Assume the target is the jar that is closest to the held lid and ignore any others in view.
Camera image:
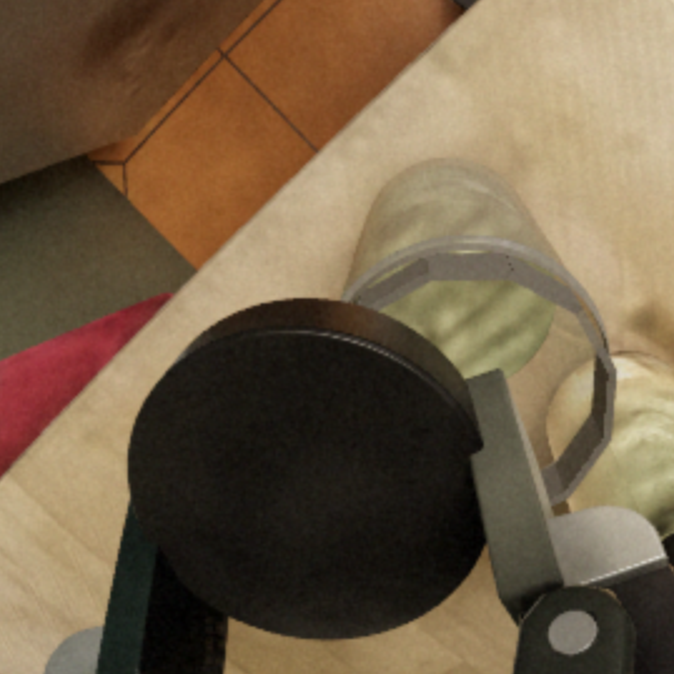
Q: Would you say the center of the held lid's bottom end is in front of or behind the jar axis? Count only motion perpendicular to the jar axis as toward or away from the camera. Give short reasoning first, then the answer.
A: Leading end at [316, 460], jar at [470, 412]
Gap along the axis ≈ 2.4 mm
Pushed straight on, it lands at [318, 452]
Its miss has a component of 50.7 px away from the viewer
Scale that way ≈ 5.9 px/mm
Offset = 50.7 / 5.9 = 8.6 mm
=> behind
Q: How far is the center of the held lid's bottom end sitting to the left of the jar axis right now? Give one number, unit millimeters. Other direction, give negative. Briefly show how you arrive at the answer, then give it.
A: Leading end at [316, 460], jar at [470, 412]
Gap along the axis ≈ 2.4 mm
Pushed straight on, it lands at [318, 452]
Its miss has a component of 148.8 px to the left
Scale that way ≈ 6.81 px/mm
Offset = 148.8 / 6.81 = 21.9 mm
=> 21.9
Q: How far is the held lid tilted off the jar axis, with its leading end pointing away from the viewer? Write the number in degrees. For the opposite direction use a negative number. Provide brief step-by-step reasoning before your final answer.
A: Leading end at [316, 460]
10 mm back along its center line: [306, 495]
If it were straight, that would be at [307, 496]
The difference has a component of 1.5 px toward the viewer
At about 6.02 px/mm, that's 1.5 / 6.02 = 0.2 mm
Its tail end leans asin(0.2 / 10) = 1° that way, so its leading end points away from the viewer
=> 1
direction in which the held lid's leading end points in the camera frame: [0.04, -0.20, 0.98]
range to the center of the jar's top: 11.4 cm
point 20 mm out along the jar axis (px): [479, 486]
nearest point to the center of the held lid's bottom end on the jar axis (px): [471, 420]
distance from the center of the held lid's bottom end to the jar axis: 23.5 mm
